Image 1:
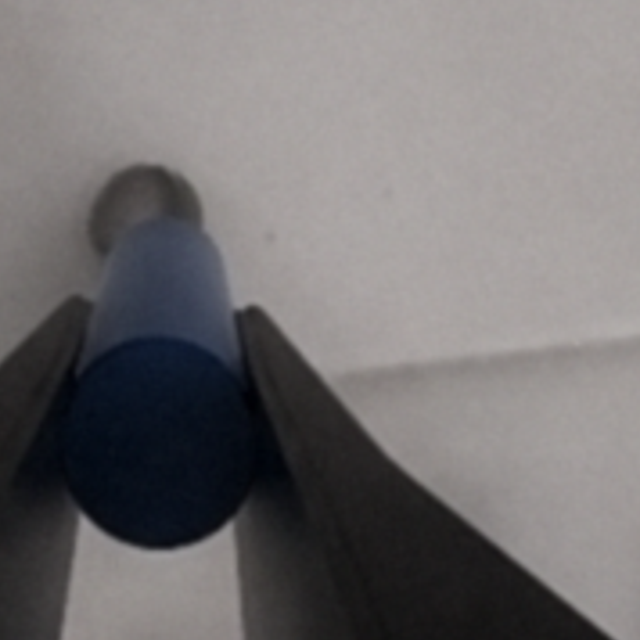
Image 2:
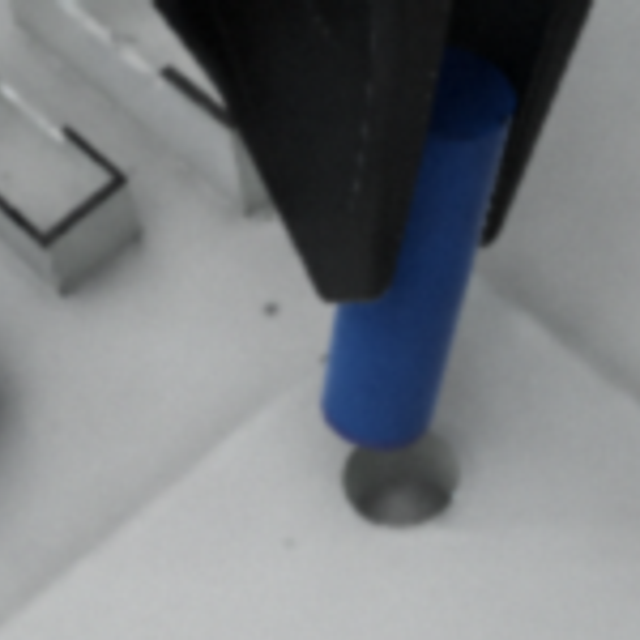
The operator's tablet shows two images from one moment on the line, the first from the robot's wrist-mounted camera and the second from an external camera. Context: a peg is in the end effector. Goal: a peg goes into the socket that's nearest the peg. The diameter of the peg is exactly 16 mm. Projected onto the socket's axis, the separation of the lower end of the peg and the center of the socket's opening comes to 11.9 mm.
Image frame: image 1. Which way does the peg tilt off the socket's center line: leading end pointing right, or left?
right
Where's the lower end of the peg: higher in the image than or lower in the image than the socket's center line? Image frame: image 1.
lower
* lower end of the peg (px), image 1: (165, 278)
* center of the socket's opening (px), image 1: (146, 223)
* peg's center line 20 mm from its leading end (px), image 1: (163, 325)
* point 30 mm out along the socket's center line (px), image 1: (205, 279)
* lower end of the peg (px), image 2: (377, 408)
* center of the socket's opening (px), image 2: (401, 475)
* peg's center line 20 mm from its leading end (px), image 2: (400, 297)
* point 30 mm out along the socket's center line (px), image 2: (392, 347)
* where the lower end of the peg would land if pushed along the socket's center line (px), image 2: (381, 456)
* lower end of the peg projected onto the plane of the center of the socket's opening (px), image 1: (145, 256)
